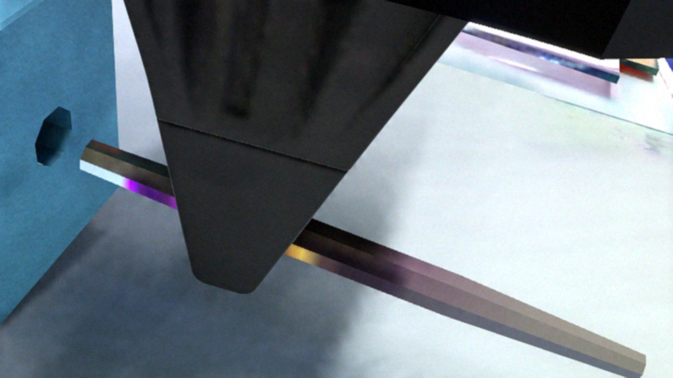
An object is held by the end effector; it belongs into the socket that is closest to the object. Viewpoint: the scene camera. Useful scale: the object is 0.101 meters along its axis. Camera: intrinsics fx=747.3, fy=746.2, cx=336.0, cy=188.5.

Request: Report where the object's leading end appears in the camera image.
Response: (88, 154)

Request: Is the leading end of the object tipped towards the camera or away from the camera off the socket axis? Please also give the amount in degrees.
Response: 5.3° towards

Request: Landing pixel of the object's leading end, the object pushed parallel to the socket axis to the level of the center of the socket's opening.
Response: (56, 143)

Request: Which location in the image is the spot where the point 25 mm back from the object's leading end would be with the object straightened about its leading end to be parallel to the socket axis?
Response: (219, 200)

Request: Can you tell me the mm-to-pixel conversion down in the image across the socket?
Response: 5.8

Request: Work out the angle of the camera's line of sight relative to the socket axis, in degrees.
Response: 61.9

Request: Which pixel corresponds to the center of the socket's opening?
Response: (54, 136)

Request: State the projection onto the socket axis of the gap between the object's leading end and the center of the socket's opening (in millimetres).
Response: 6.2

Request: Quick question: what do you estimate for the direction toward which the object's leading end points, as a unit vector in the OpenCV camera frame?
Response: [-0.93, -0.36, 0.04]

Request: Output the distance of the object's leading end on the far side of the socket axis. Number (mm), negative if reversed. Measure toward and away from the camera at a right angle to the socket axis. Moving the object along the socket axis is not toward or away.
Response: +1.5

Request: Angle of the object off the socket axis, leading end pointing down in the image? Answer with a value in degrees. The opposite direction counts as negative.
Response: -2.0

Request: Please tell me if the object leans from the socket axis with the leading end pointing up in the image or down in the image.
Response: up
